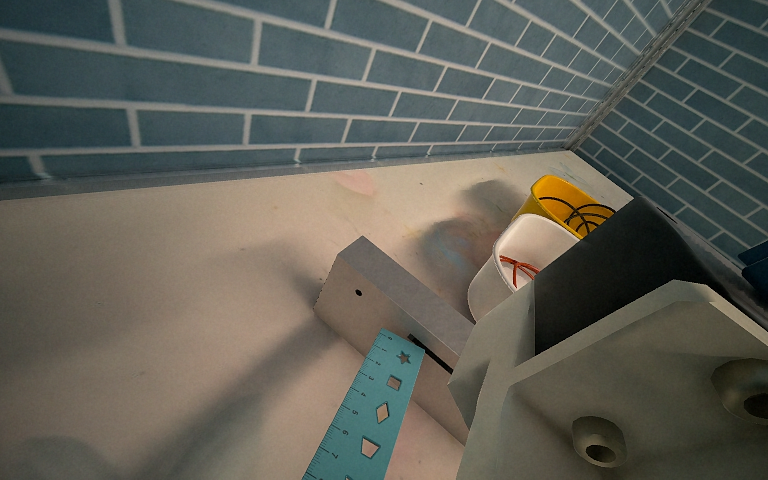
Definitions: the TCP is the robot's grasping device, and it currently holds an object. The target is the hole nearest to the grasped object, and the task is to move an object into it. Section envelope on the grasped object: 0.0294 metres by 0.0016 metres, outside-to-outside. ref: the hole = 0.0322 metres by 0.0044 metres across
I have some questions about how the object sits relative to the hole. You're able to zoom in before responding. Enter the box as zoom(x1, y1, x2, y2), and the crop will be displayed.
zoom(250, 220, 510, 480)
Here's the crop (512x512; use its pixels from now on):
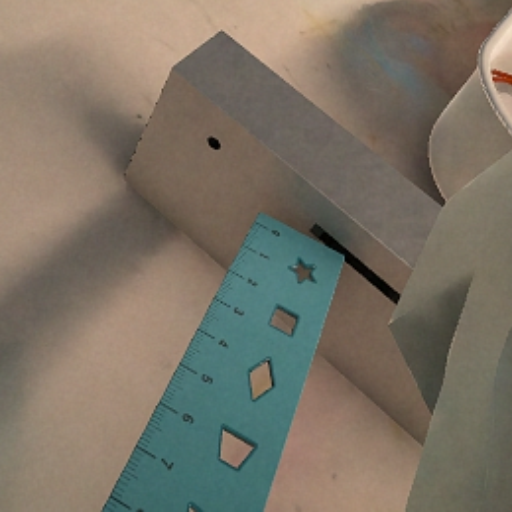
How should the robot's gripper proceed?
Tilt the object's tail end 9.3° to the left and 6.7° further from the camera, pivoting on its leading end. Twist it 9.3° clockwise, as seen from its tail end. Move the object 21 mm to the right. Then slide it straight in.
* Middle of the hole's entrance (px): (362, 269)
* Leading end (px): (301, 234)
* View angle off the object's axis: 46.3°
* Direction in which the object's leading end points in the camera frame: [0.34, -0.42, 0.84]
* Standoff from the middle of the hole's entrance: 3 mm
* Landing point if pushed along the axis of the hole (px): (306, 227)
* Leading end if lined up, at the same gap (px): (358, 277)
